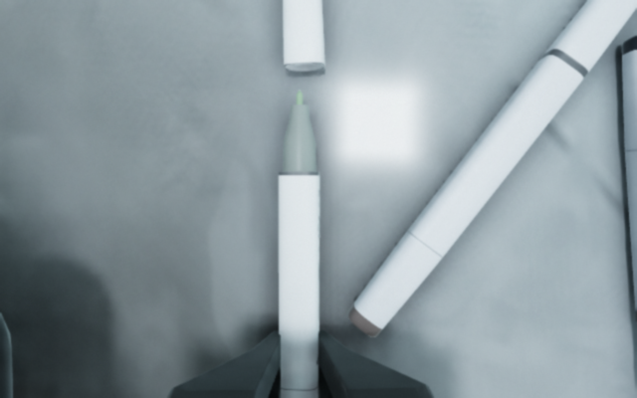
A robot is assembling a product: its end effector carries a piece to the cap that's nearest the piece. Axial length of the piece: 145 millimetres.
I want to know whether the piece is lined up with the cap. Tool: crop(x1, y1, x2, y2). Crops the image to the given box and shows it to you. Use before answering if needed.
crop(220, 30, 380, 190)
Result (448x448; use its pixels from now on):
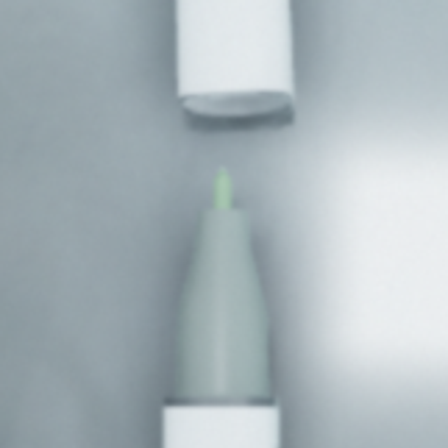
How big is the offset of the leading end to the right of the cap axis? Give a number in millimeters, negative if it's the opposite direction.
-2.1
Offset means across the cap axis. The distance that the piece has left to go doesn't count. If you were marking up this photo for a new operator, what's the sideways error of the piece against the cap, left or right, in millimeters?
Left, 2.1 mm
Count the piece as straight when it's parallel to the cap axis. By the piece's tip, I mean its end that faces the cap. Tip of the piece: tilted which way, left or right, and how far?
2° to the right
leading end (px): [222, 165]
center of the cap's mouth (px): [237, 105]
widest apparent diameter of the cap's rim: 97 px
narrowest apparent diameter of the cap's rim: 22 px
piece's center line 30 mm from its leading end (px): [222, 400]
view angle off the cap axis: 77°
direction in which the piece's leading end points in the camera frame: [0.00, -1.00, -0.05]
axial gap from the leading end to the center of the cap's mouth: 7.6 mm
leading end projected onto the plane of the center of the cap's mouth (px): [220, 105]
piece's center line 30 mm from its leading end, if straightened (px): [230, 400]
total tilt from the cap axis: 2°
